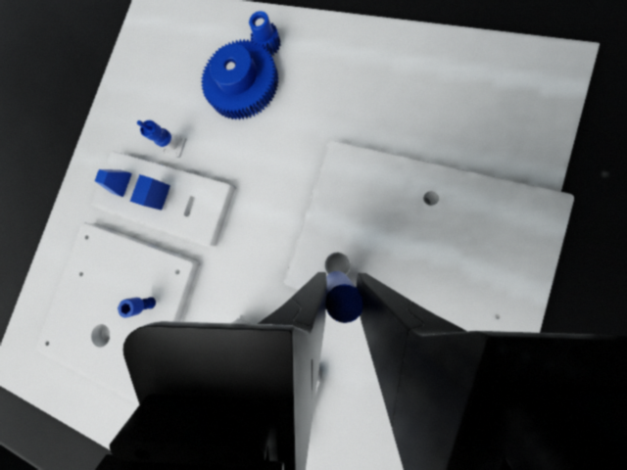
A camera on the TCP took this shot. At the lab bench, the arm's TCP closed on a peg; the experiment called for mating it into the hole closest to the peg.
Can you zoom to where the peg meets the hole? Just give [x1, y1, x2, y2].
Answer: [300, 230, 410, 340]
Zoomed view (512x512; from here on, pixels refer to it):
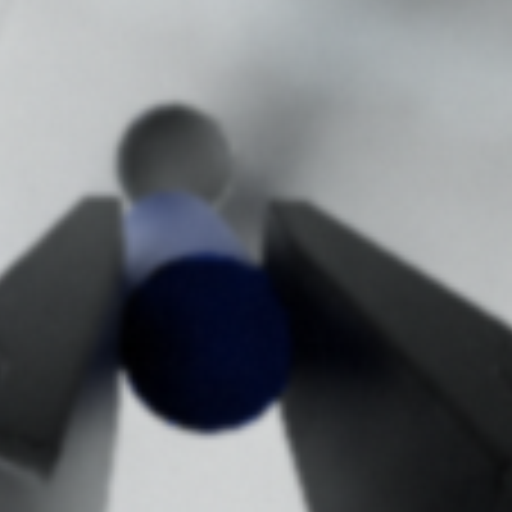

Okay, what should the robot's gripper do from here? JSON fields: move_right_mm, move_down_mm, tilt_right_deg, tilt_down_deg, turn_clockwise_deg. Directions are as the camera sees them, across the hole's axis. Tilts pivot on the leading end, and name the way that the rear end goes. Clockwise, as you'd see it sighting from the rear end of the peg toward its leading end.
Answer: {"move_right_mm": 0.6, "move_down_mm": -11.7, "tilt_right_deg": -6, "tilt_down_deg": -3, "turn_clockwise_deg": 0}

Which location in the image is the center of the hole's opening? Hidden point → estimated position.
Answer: (175, 163)

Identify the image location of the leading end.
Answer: (172, 249)

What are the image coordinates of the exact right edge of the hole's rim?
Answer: (236, 163)

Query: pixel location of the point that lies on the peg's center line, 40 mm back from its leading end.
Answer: (198, 320)

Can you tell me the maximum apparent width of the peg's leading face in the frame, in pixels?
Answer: 118 px

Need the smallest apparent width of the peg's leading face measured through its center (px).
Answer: 115 px

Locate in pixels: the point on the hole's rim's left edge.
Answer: (116, 163)

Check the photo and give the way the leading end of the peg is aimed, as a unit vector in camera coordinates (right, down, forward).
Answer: [0.04, 0.05, 1.00]

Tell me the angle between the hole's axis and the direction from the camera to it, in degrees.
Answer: 3°

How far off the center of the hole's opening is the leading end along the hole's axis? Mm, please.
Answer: Can't tell exactly from nearly end-on: about 0 to 8 mm. A side view would settle it.

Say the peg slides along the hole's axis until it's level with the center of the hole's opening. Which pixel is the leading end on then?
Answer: (172, 247)
